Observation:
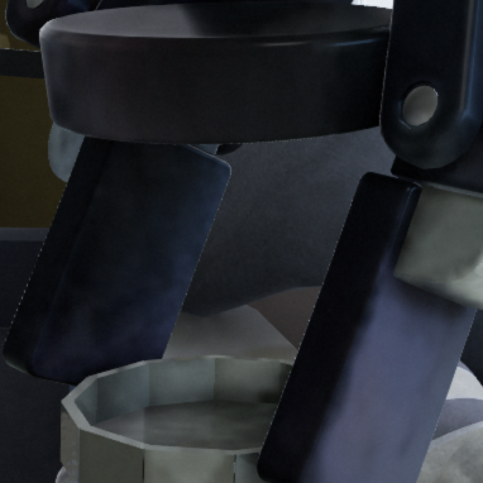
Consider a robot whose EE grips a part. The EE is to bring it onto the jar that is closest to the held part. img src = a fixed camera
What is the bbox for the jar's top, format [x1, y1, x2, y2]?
[64, 355, 372, 454]

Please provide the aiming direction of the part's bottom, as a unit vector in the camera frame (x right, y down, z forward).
[0.00, 0.95, 0.32]

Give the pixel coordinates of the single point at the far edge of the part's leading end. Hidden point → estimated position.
(241, 79)

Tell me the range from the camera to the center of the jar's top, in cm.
14.6 cm

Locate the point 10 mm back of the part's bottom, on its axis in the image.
(236, 25)

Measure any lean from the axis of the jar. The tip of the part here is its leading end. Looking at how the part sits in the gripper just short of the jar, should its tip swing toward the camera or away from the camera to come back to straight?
Its tip should swing 6° toward the camera.

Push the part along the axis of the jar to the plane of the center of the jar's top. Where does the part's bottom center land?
(231, 390)

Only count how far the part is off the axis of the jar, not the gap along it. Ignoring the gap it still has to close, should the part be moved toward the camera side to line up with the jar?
Yes

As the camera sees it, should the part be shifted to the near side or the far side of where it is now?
the near side

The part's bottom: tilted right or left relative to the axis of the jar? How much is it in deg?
right, 6 degrees

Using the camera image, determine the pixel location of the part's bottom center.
(242, 107)

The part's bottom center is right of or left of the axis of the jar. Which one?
right

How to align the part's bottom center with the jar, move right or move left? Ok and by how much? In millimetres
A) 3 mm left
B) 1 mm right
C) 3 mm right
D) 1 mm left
D

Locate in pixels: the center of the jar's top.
(223, 398)

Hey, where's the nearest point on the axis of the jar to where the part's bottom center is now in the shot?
(234, 108)

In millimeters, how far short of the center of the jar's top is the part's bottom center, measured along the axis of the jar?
37 mm
